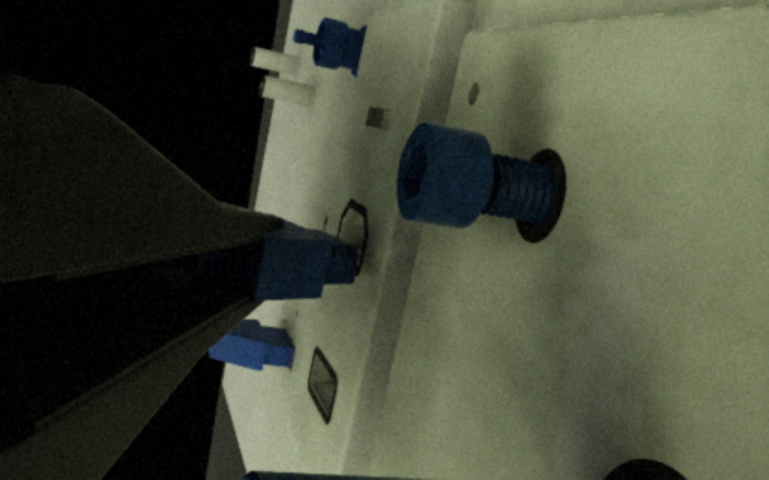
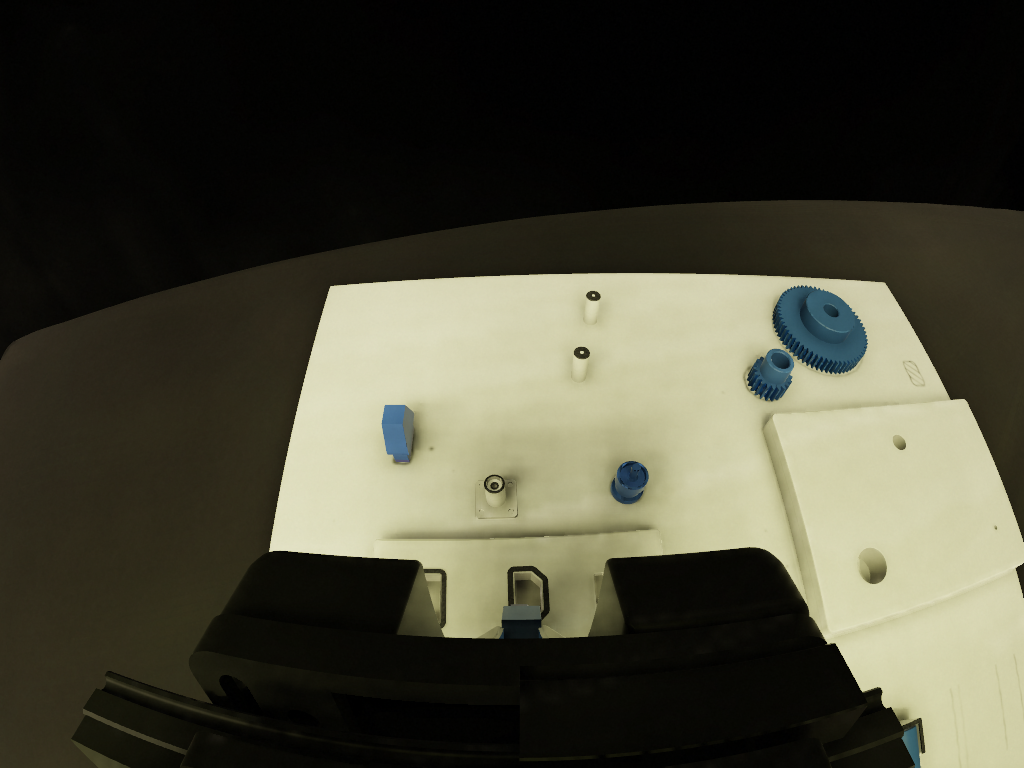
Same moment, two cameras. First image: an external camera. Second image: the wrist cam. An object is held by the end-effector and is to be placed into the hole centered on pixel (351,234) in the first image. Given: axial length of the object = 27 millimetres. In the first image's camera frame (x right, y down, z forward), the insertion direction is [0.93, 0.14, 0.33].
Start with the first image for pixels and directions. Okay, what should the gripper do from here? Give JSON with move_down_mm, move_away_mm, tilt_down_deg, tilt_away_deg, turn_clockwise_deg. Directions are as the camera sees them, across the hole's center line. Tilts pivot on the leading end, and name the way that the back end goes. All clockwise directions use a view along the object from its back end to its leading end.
{"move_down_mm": -5.1, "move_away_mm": 12.1, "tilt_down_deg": -6, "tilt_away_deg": 26, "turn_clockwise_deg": 0}
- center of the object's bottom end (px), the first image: [332, 254]
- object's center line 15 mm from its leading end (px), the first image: [277, 254]
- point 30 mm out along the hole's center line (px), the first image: [224, 215]
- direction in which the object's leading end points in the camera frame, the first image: [0.71, 0.02, 0.71]
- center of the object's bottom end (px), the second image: [522, 625]
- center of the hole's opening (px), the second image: [528, 595]
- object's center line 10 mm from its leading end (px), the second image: [521, 634]
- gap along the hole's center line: 7.3 mm
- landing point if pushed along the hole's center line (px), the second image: [522, 628]
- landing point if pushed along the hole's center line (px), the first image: [364, 259]

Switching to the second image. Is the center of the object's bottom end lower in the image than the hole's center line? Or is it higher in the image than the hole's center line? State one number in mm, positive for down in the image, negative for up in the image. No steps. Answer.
+12.9

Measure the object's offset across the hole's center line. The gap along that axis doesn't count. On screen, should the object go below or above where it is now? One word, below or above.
above

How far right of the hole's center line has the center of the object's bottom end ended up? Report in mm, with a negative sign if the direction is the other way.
-2.5

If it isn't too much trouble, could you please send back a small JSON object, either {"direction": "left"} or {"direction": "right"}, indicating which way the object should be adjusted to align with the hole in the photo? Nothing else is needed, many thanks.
{"direction": "right"}
